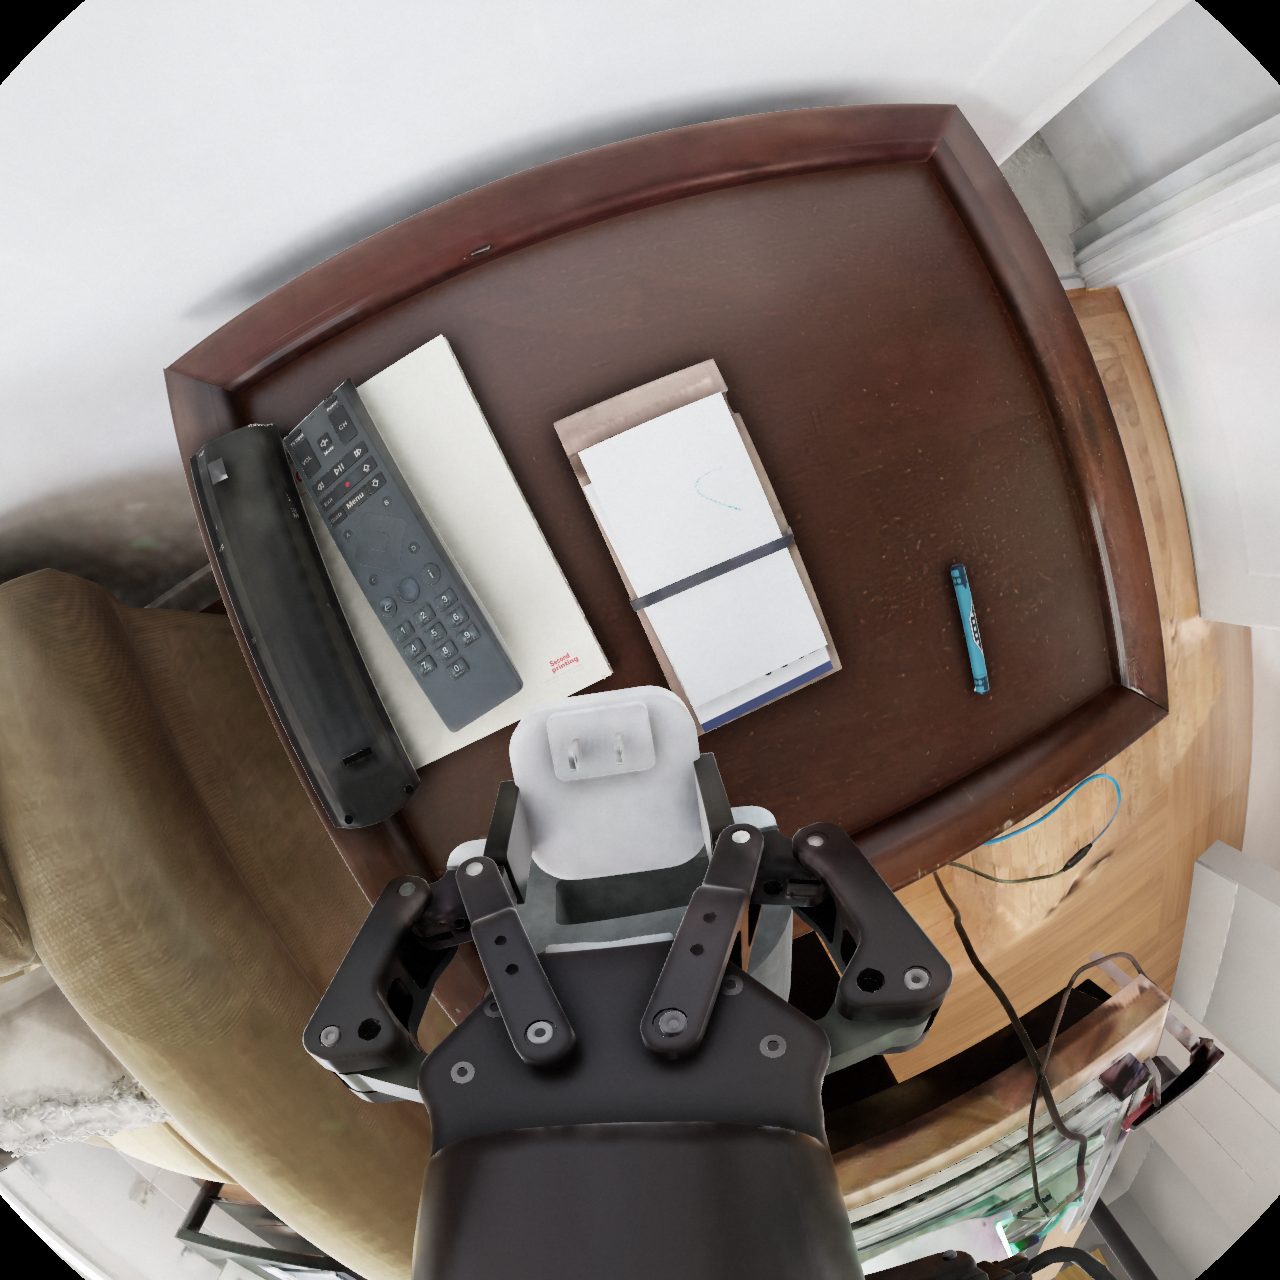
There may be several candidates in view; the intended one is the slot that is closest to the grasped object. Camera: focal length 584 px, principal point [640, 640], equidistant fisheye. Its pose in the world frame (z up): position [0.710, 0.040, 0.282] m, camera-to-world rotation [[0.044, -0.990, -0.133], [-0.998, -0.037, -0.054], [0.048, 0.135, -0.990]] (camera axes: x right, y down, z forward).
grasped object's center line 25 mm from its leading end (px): [611, 797]
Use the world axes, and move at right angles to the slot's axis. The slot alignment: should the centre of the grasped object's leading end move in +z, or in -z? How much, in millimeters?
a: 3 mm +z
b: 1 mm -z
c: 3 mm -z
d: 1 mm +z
a
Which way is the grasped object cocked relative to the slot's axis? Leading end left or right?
left
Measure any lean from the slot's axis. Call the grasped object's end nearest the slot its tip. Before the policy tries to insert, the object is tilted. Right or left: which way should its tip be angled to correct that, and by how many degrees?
Right, 3 degrees
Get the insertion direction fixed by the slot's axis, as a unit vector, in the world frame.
[-0.95, -0.20, -0.23]
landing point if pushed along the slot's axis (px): [629, 887]
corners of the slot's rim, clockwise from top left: [556, 880], [720, 853], [733, 897], [554, 926]
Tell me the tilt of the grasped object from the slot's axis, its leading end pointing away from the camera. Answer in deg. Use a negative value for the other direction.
-14
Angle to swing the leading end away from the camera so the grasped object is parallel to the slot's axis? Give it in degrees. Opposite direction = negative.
14
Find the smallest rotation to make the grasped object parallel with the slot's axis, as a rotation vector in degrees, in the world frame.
[3, -14, 1]
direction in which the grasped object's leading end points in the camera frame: [0.14, 0.98, 0.13]
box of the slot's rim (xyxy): [554, 853, 733, 926]
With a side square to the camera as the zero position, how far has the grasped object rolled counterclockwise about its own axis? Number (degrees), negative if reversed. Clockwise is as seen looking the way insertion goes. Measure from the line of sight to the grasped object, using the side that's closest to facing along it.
-5
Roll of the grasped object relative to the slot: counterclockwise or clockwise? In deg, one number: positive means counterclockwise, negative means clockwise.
-2
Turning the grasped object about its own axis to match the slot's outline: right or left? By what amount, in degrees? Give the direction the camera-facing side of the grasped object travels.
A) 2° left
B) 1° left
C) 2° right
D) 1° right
C
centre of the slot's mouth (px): [640, 890]
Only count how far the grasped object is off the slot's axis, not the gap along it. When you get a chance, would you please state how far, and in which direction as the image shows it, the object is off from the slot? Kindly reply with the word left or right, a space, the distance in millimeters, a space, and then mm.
left 4 mm
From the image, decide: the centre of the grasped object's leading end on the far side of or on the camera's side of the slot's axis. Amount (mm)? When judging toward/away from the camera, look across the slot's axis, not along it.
3 mm to the far side
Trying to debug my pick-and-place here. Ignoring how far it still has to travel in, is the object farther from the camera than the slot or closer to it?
Farther
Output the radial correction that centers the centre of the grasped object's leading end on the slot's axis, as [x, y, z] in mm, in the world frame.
[0.2, -4.1, 2.7]
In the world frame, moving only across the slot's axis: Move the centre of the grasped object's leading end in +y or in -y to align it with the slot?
-y
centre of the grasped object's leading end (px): [623, 861]
